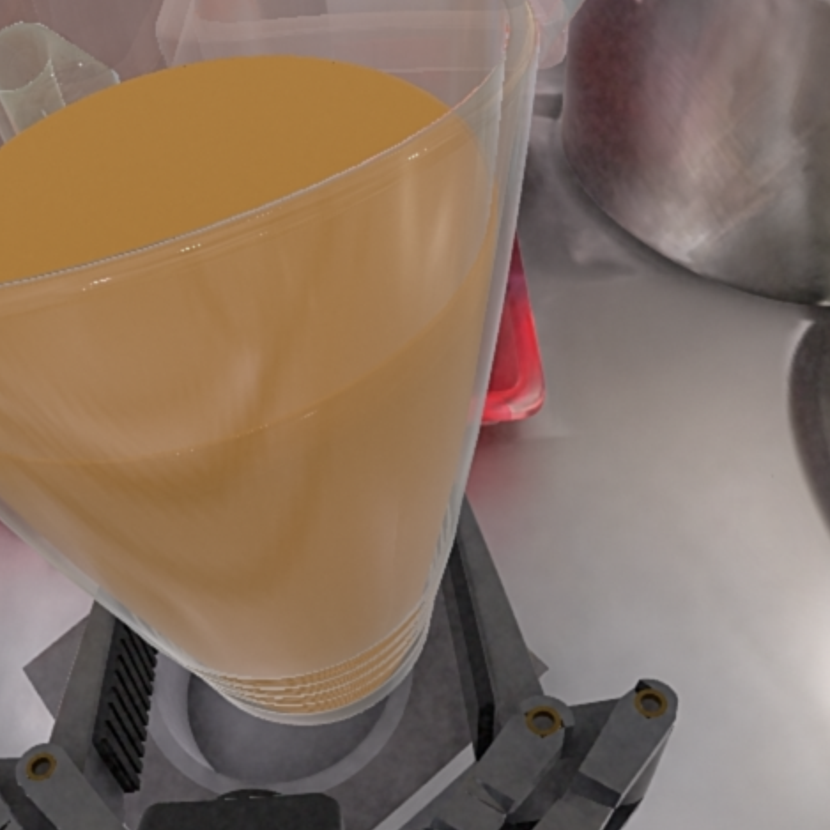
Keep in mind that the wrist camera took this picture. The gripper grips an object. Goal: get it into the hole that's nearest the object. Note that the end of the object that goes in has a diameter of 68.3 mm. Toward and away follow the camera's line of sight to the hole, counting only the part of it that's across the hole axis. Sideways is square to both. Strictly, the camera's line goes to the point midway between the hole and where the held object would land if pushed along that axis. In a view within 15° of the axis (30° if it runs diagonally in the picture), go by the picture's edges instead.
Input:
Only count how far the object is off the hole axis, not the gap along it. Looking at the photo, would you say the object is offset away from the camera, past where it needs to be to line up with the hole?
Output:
Yes

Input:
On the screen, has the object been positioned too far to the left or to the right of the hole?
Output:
It has been positioned too far to the right.

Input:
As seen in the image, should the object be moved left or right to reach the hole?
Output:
Left

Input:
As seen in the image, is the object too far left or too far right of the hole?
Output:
Too far right
